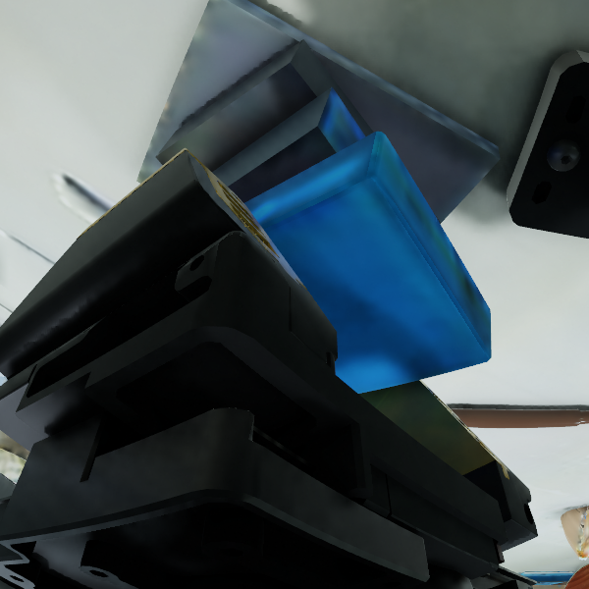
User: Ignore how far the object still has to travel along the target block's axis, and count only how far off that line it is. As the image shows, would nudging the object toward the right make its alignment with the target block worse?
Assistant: Yes

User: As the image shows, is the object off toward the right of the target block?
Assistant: Yes

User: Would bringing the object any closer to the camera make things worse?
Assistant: Yes

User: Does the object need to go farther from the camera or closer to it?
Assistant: Farther from the camera, by 5 mm.

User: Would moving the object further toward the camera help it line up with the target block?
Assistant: No
